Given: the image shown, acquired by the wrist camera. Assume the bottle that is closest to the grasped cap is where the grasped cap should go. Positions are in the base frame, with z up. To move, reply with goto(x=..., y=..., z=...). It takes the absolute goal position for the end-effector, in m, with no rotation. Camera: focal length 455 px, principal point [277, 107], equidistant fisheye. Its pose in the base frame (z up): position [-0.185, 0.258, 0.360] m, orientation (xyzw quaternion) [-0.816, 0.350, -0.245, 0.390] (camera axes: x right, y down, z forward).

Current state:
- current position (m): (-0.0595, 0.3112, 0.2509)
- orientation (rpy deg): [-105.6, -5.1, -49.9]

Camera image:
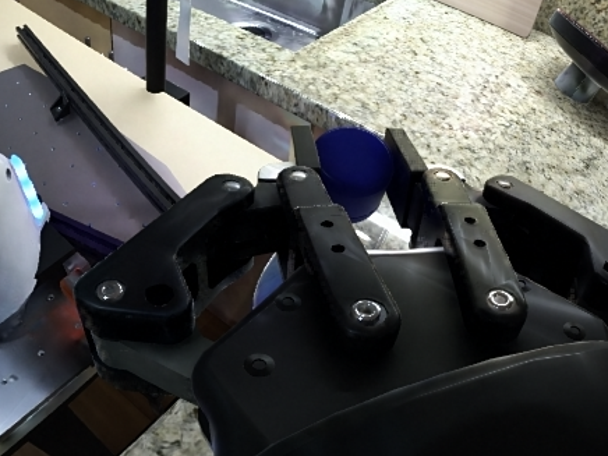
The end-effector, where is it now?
(-0.0595, 0.3112, 0.2509)
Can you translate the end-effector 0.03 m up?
goto(x=-0.0595, y=0.3112, z=0.2809)
